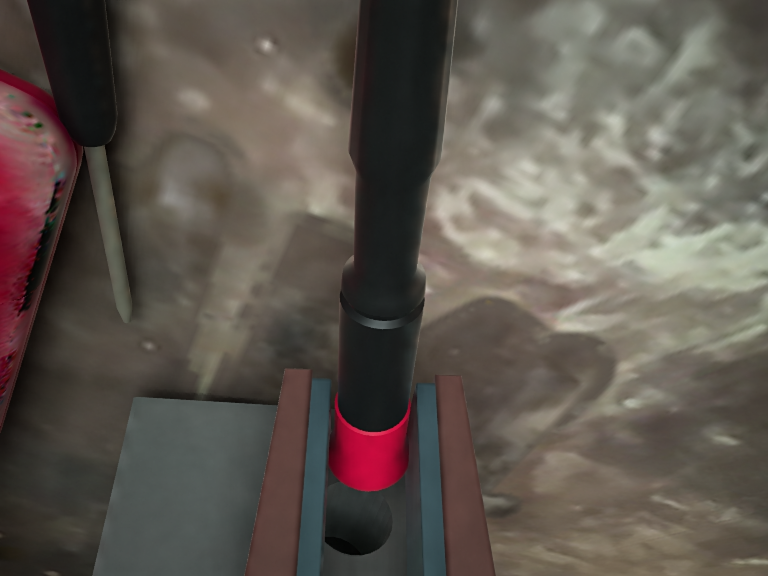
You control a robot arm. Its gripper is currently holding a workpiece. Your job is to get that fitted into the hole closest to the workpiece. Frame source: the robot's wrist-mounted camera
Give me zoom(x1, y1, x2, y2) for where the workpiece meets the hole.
zoom(160, 166, 570, 576)
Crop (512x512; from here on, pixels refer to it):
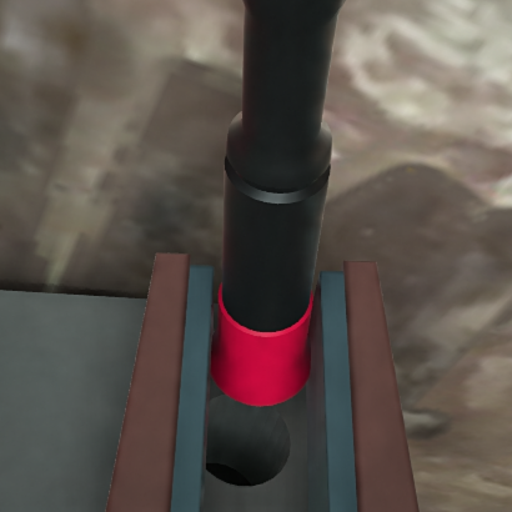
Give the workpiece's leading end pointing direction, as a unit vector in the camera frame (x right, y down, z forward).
[-0.06, 0.71, 0.70]
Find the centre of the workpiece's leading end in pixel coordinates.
(259, 361)
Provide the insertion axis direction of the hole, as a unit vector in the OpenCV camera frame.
[-0.24, 0.75, 0.61]
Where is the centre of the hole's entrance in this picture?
(241, 437)
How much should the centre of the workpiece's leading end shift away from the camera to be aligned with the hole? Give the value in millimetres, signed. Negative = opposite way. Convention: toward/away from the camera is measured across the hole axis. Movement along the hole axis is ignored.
0.5
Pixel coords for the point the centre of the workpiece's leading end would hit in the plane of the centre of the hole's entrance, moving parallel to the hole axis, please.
(231, 436)
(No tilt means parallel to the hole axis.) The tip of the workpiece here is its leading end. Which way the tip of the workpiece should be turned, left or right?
It should be turned to the left.
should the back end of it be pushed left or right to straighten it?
right
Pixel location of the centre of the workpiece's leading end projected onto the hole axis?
(271, 362)
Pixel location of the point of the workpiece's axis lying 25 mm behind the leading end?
(270, 248)
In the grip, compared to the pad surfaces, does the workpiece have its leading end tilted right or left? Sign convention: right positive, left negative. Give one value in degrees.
1
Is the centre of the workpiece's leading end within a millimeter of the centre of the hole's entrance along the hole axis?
No
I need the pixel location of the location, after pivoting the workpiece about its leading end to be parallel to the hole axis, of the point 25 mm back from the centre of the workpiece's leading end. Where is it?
(307, 236)
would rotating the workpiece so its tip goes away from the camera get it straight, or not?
no
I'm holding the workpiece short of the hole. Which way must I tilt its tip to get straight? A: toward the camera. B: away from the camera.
A
